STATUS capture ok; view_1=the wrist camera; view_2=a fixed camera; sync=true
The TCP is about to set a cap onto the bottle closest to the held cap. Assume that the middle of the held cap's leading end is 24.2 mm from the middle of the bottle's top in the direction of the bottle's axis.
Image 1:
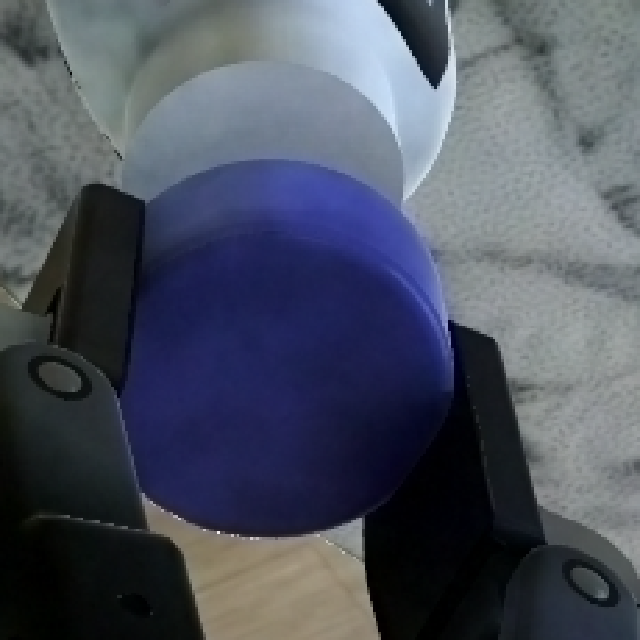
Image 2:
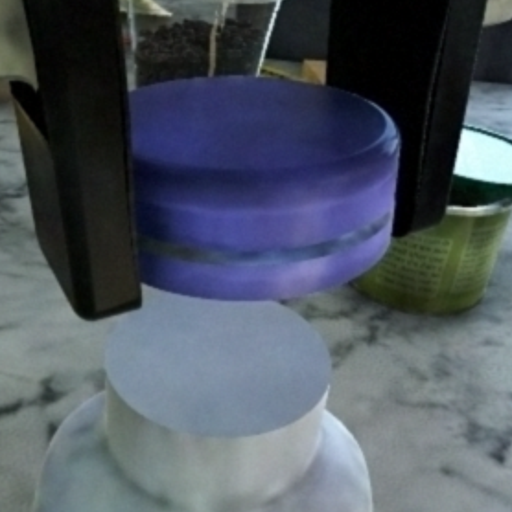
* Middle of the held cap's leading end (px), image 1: (267, 319)
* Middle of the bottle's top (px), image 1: (263, 188)
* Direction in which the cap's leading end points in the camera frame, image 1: [0.01, -0.46, 0.89]
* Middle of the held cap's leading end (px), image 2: (241, 223)
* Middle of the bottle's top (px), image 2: (220, 352)
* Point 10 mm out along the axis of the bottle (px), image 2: (224, 301)
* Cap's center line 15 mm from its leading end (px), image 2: (241, 115)
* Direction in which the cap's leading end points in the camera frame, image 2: [-0.02, 0.86, 0.51]
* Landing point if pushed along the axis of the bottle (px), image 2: (228, 358)
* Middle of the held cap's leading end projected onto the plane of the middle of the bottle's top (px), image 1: (260, 201)
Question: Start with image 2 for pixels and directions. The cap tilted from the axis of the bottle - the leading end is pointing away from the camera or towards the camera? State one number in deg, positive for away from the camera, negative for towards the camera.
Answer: -3
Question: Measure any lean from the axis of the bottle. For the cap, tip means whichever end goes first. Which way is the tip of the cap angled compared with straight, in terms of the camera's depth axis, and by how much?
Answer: Toward the camera, 3°
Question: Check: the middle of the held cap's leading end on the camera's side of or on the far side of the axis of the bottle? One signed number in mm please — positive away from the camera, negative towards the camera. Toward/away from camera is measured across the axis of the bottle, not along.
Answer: -1.3
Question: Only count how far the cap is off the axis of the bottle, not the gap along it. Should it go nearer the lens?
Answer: No
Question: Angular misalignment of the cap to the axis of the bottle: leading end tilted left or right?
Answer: Right
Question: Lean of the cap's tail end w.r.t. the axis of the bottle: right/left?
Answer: Left
